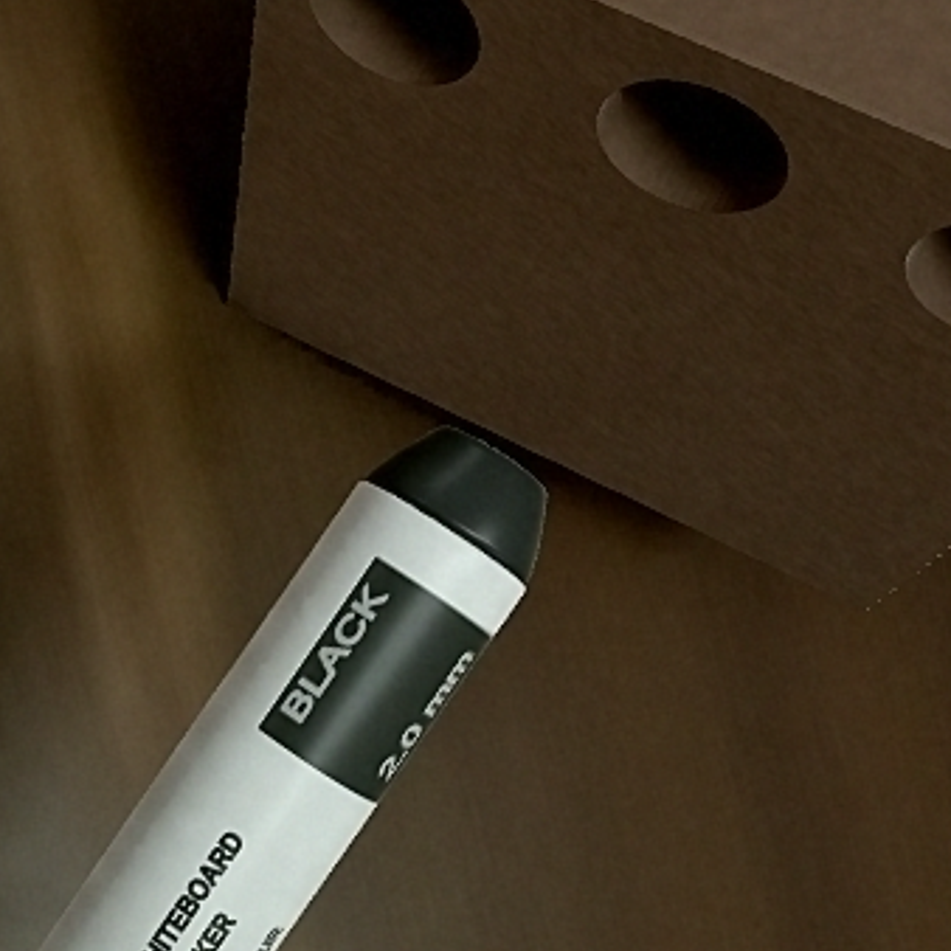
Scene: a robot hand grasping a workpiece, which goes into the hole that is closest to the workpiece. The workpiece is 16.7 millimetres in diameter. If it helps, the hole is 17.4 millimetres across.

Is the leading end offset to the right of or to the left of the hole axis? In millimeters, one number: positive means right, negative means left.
-2
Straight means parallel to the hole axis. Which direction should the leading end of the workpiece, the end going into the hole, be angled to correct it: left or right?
left
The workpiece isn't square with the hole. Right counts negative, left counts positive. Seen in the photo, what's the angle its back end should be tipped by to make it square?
-7°
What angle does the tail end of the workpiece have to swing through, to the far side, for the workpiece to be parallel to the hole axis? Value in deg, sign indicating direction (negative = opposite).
-18
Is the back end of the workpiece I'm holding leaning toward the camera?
No.
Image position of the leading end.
(496, 456)
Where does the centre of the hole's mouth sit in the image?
(690, 148)
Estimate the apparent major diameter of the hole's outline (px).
199
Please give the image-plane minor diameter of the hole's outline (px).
120
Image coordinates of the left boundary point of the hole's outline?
(599, 109)
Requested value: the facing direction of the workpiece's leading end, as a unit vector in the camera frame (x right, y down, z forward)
[0.55, -0.83, -0.08]
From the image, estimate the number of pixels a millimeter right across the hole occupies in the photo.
11.5
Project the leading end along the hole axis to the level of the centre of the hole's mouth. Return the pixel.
(666, 135)
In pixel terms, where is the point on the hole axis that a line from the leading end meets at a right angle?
(521, 471)
